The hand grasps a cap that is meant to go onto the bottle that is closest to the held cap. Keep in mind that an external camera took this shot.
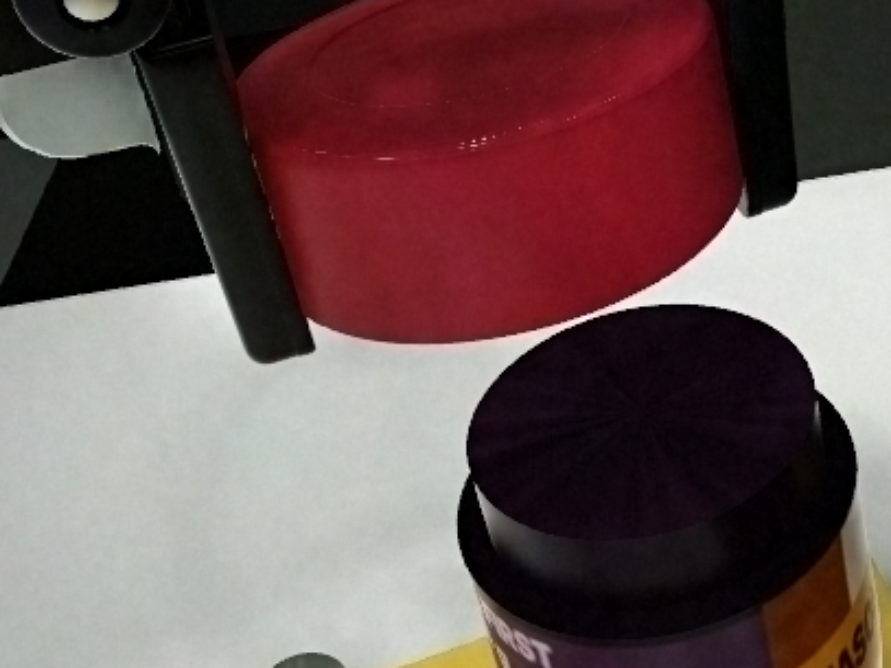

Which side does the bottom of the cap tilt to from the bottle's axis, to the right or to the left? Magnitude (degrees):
0°

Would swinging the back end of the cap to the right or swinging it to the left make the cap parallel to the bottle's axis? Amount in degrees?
0°

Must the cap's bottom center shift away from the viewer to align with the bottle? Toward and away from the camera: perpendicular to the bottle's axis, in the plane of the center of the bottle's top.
yes

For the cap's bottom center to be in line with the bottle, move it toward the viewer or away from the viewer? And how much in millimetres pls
away, 2.0 mm

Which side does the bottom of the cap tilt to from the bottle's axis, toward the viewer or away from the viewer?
toward
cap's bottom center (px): (514, 215)
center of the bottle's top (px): (641, 411)
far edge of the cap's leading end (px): (497, 124)
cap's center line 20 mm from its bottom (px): (471, 42)
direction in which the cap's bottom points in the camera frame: [0.14, 0.88, 0.46]
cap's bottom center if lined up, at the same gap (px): (591, 187)
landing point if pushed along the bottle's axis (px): (572, 440)
